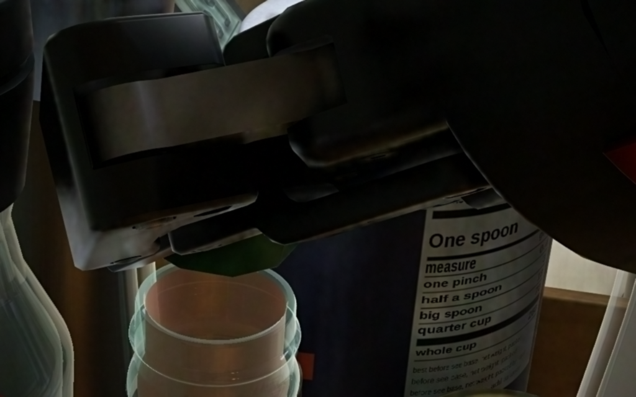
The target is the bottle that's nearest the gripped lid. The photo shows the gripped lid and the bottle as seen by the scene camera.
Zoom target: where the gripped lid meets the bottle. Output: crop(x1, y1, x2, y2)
crop(90, 50, 380, 340)
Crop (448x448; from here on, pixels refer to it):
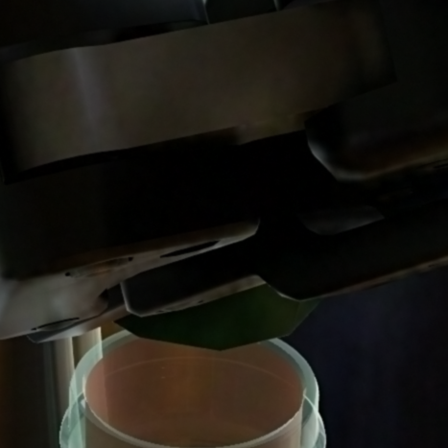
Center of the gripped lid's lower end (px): [183, 243]
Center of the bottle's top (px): [194, 382]
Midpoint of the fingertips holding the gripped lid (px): [177, 237]
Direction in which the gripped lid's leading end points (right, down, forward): [-0.26, 0.74, 0.62]
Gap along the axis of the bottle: 21.2 mm
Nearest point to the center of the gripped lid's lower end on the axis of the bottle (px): [199, 252]
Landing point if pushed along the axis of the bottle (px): [179, 374]
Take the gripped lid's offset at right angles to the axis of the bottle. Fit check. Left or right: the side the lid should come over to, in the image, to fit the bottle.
Right
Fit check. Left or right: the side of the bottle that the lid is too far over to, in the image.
Left
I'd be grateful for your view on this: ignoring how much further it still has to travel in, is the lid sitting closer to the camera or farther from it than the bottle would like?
farther
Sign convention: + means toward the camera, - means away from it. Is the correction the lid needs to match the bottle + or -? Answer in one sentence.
The correction is +.
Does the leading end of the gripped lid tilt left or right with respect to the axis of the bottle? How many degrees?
Left, 11°
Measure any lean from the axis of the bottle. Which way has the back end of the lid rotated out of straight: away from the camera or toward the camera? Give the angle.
Toward the camera, 11°
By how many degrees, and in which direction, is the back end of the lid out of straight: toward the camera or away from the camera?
11°, toward the camera
